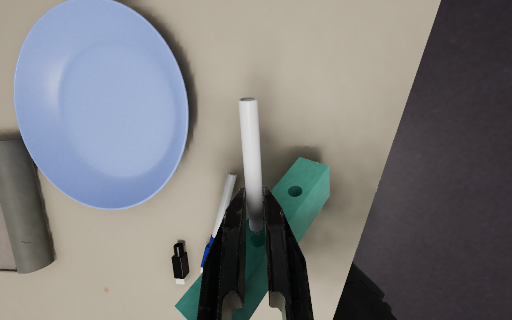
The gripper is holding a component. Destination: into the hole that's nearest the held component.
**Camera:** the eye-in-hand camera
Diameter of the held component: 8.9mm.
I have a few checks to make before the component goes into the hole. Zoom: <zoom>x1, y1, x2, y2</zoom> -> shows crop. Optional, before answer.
<zoom>200, 160, 300, 260</zoom>
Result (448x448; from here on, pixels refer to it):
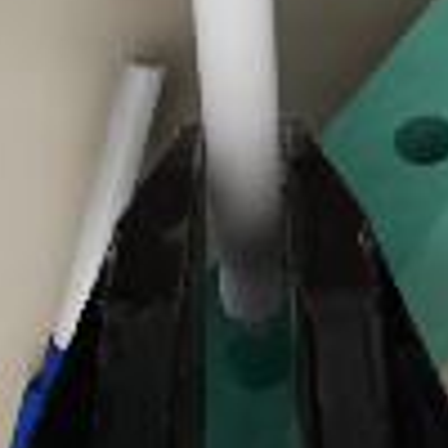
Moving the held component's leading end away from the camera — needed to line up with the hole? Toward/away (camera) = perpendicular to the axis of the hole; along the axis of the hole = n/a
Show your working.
Leading end at (255, 333), hole at (260, 356)
Gap along the axis ≈ 2.0 mm
Pushed straight in, it lands at (258, 341)
Its miss has a component of 14.6 px away from the camera
Scale that way ≈ 6.67 px/mm
Offset = 14.6 / 6.67 = 2.2 mm
=> No
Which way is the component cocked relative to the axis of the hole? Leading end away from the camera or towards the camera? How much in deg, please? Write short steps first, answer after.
Leading end at (255, 333)
30 mm back along its center line: (242, 140)
If it were straight, that would be at (201, 186)
The difference has a component of 35.6 px away from the camera
At about 6.42 px/mm, that's 35.6 / 6.42 = 5.5 mm
Its tail end leans asin(5.5 / 30) = 11° that way, so its leading end points towards the camera
=> Towards, 11°
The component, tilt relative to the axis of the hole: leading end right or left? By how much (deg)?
Left, 12°
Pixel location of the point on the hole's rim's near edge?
(272, 388)
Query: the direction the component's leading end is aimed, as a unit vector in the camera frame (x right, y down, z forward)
[0.05, 0.89, 0.45]
